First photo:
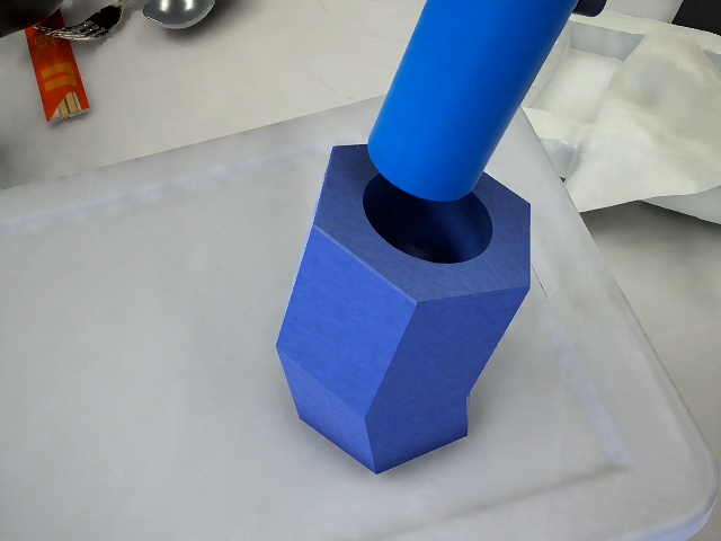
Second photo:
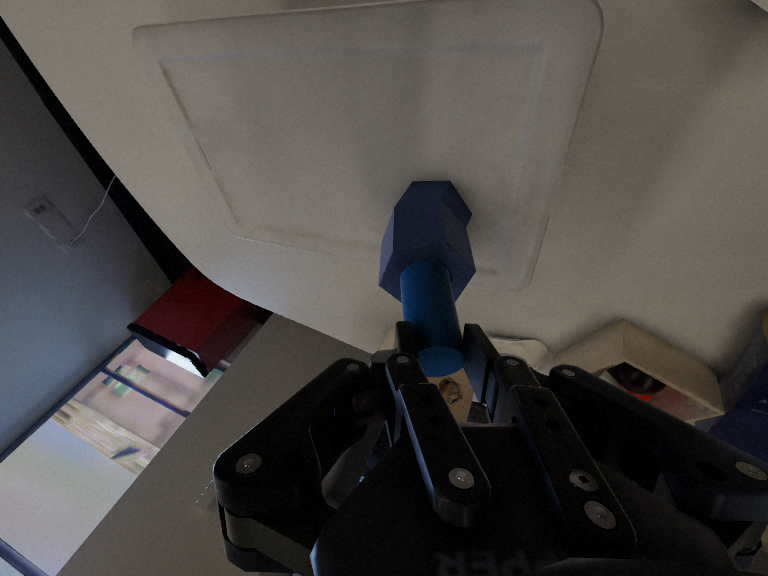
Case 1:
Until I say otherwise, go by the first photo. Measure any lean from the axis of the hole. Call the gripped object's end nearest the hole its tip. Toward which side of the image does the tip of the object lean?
Left

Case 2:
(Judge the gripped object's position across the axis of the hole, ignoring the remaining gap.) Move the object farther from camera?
No

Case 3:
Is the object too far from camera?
Yes

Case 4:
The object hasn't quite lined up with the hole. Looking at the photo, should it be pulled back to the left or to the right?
It should be pulled back to the right.

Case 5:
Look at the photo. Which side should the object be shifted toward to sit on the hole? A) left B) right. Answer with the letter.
B

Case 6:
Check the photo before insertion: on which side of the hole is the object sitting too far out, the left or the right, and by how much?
The left, 6.5 mm
